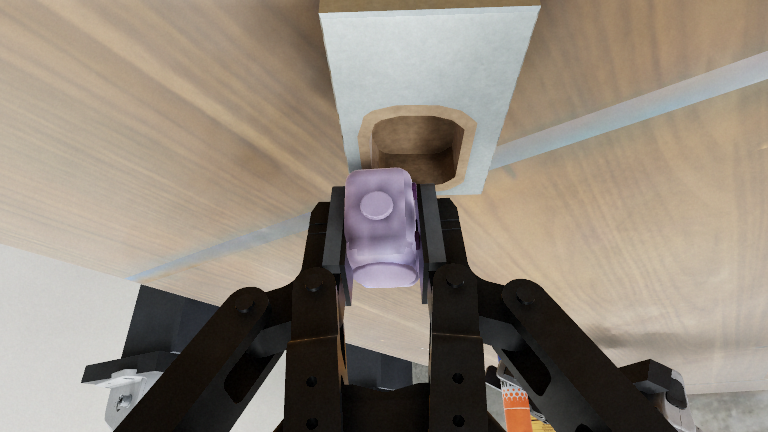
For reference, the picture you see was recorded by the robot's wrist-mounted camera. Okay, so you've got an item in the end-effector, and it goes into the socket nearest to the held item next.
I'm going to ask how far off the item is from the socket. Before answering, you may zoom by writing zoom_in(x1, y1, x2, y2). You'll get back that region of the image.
zoom_in(270, 60, 530, 320)
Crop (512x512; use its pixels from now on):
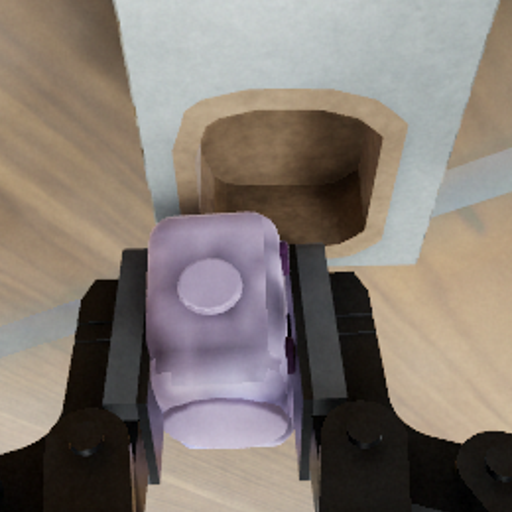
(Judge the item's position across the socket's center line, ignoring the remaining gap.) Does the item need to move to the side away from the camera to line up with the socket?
No
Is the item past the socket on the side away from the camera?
Yes
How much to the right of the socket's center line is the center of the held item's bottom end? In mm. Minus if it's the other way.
-11.6
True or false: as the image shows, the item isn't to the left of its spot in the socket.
False
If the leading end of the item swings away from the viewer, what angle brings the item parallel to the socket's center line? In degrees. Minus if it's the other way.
-2
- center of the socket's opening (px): [285, 186]
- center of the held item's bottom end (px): [222, 255]
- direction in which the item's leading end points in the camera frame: [-0.01, -0.87, 0.50]
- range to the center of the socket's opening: 14.8 cm
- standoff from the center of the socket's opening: 4.0 mm
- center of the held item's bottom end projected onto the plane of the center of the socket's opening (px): [222, 237]
